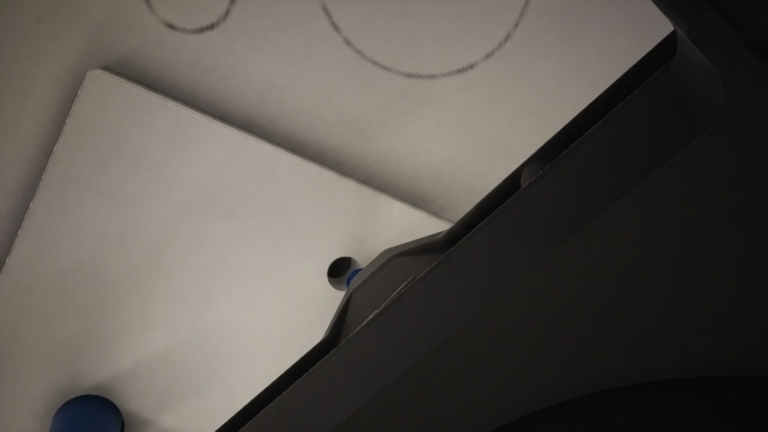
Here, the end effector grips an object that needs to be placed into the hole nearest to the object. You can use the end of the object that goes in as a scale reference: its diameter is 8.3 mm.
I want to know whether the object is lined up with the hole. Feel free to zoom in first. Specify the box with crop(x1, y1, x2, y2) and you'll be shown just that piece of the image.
crop(290, 230, 400, 340)
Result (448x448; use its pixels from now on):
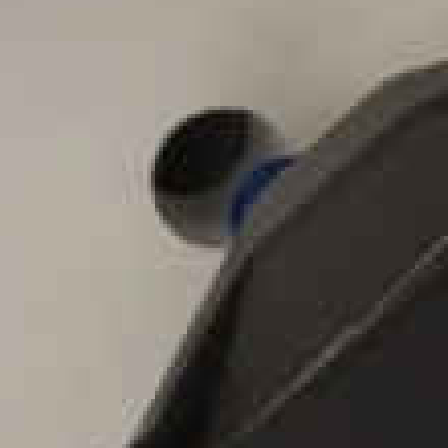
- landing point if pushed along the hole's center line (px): (273, 201)
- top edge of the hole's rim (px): (223, 109)
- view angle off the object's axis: 17°
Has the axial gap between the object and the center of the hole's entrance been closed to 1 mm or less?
no
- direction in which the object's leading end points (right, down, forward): [-0.31, -0.01, 0.95]
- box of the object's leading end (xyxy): [226, 155, 352, 287]
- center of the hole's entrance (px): (223, 179)
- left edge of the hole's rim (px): (152, 183)
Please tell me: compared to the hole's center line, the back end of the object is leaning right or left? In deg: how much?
right, 5°
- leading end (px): (290, 221)
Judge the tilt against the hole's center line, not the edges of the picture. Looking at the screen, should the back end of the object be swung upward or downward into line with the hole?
downward
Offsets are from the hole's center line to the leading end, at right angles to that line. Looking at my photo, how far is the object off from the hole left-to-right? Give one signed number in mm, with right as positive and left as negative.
+3 mm
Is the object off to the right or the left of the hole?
It's off to the right.
